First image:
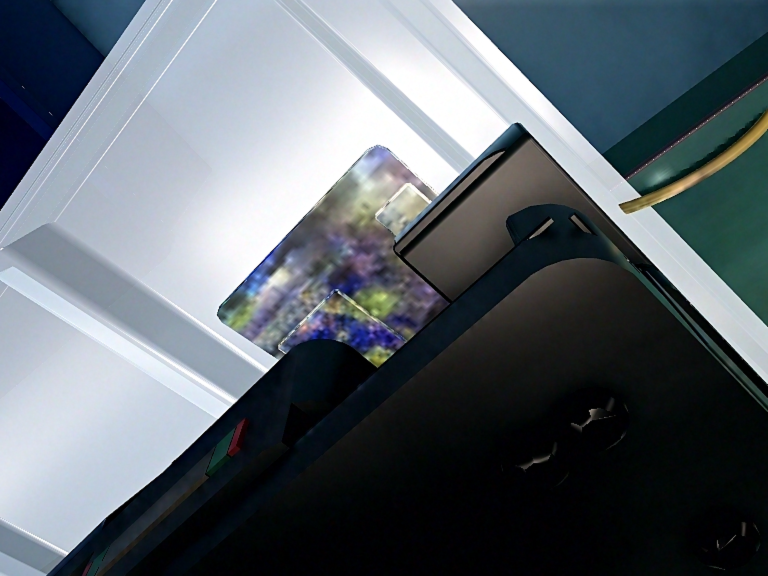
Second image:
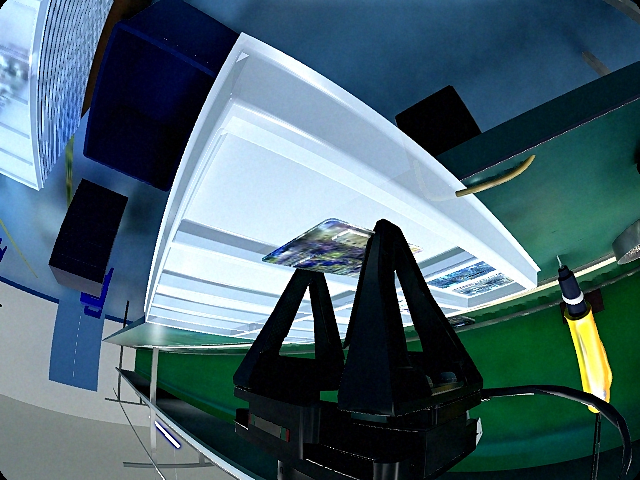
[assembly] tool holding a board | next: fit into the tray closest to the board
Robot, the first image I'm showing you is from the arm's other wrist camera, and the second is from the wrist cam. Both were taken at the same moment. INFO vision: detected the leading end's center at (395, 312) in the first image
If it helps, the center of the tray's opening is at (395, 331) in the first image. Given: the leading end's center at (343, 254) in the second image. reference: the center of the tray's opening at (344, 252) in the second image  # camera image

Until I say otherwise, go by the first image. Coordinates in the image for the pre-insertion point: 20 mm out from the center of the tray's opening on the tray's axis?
(400, 375)

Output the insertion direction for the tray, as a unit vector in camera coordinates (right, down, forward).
[-0.04, -0.44, 0.90]

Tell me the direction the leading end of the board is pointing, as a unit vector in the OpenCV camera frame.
[-0.06, -0.51, 0.86]

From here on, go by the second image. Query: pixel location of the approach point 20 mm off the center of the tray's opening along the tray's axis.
(346, 287)

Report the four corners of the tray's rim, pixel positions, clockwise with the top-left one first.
(221, 130), (479, 258), (384, 293), (171, 242)

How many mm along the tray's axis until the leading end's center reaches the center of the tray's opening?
4.5 mm

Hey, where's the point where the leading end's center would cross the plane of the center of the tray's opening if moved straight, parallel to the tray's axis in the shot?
(343, 246)

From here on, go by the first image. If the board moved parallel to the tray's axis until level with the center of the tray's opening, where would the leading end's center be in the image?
(394, 304)

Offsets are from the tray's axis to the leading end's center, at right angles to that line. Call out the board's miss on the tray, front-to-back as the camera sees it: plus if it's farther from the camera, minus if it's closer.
-7.8 mm

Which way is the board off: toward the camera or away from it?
Toward the camera, 7.8 mm.

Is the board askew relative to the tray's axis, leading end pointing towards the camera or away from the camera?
towards

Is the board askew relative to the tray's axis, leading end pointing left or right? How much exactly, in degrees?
1 degree left

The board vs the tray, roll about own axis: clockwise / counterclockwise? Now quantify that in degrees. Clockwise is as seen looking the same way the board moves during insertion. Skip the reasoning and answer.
1 degree clockwise

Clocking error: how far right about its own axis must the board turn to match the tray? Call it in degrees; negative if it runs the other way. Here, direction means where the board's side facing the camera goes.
-1
